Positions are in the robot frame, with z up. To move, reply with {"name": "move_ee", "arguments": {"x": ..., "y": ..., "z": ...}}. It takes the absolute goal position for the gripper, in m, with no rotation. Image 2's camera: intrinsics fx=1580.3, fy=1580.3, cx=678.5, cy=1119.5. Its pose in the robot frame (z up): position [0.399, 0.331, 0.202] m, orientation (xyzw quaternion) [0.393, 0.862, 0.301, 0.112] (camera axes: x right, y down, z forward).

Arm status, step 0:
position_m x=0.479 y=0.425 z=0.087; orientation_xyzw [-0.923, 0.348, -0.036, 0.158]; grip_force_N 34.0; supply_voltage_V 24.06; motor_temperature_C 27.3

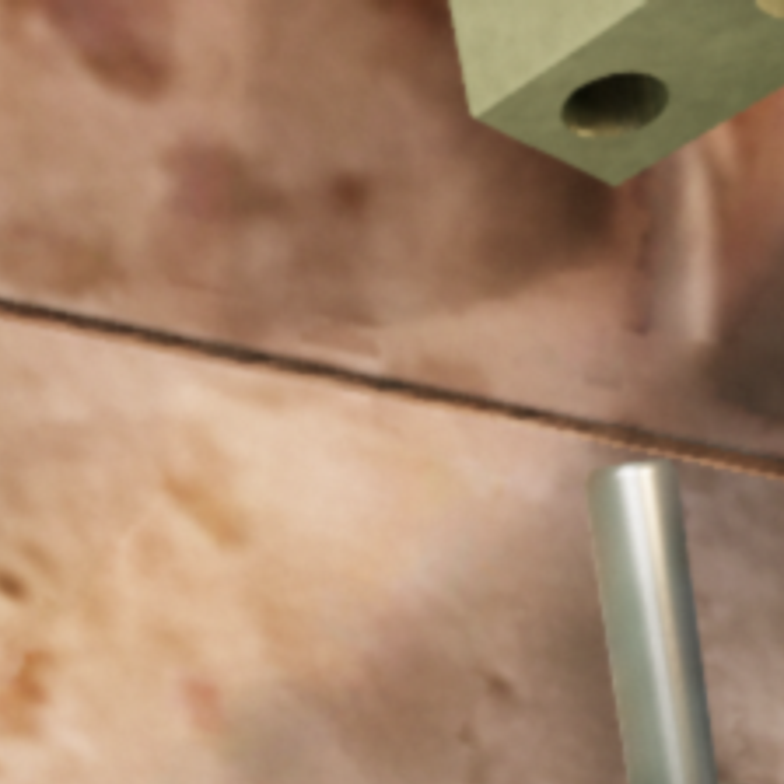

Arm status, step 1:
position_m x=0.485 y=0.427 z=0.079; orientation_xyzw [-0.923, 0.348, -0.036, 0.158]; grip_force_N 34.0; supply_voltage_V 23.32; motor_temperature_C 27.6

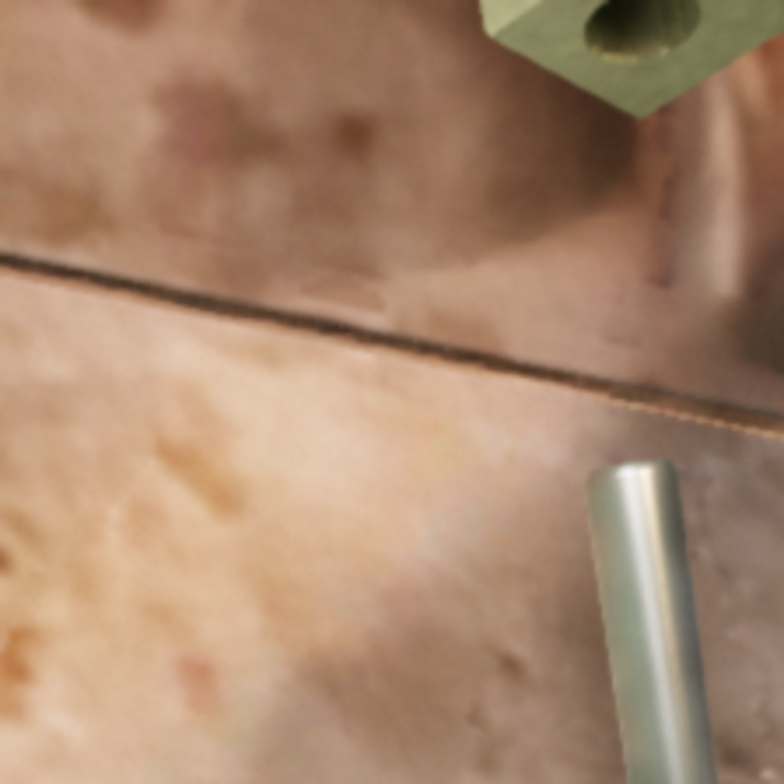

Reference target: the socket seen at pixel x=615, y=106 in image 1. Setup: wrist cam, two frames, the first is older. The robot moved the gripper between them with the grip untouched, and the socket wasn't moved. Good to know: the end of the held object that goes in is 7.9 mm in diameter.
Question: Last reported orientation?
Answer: [-0.923, 0.348, -0.036, 0.158]
